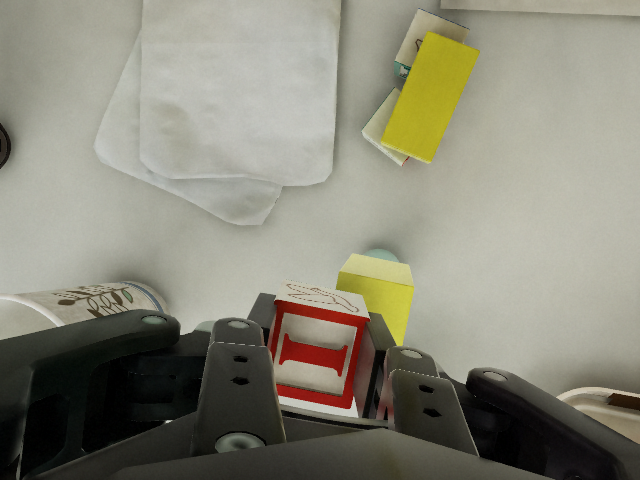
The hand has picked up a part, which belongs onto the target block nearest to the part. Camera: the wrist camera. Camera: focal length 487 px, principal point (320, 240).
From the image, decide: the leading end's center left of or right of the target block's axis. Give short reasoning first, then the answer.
Leading end at (314, 325), target block at (369, 315)
Gap along the axis ≈ 11.3 mm
Pushed straight on, it lands at (319, 318)
Its miss has a component of 46.1 px left
Scale that way ≈ 2.61 px/mm
Offset = 46.1 / 2.61 = 17.7 mm
Final answer: left
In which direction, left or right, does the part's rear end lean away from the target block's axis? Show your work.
Leading end at (314, 325)
20 mm back along its center line: (313, 344)
If it were straight, that would be at (305, 342)
The difference has a component of 8.5 px right
At about 3.08 px/mm, that's 8.5 / 3.08 = 2.8 mm
Its rear end leans asin(2.8 / 20) = 8° that way, so its leading end points left
Final answer: right
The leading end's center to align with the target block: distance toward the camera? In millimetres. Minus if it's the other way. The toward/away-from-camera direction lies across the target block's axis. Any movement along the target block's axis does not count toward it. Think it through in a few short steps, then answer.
Leading end at (314, 325), target block at (369, 315)
Gap along the axis ≈ 11.3 mm
Pushed straight on, it lands at (319, 318)
Its miss has a component of 20.0 px away from the camera
Scale that way ≈ 2.53 px/mm
Offset = 20.0 / 2.53 = 7.9 mm
Final answer: +7.9
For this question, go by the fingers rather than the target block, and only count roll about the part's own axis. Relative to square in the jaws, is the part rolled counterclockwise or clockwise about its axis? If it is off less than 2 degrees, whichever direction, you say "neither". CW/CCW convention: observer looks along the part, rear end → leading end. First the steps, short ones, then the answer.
Across its leading end, its midline runs from (274, 317) to (354, 333)
Square in the fingers, that would run from (274, 318) to (354, 332)
So it's rolled about 1° clockwise
Final answer: neither
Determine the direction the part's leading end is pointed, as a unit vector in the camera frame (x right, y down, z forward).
[0.01, -0.13, 0.99]
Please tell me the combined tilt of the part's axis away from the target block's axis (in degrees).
8 degrees
